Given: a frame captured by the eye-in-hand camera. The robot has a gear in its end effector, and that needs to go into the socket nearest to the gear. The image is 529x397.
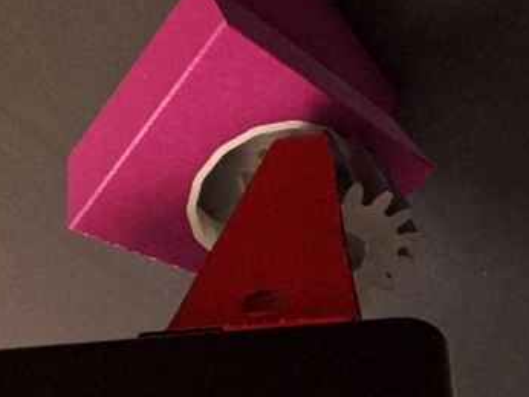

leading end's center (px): [308, 197]
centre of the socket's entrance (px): [278, 199]
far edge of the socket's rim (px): [304, 249]
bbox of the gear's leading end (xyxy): [232, 128, 381, 256]
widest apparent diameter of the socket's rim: 165 px
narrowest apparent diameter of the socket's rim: 123 px
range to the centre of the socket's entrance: 15.7 cm
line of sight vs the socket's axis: 42°
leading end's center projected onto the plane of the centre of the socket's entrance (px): [303, 187]

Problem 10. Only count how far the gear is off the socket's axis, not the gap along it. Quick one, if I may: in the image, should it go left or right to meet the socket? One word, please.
left

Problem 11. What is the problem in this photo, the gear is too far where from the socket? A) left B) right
B

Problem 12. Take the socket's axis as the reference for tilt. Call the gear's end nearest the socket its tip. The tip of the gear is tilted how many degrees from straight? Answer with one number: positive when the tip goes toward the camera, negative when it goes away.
-4°

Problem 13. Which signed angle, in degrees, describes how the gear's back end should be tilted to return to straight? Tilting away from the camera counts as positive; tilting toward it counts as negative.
+4°
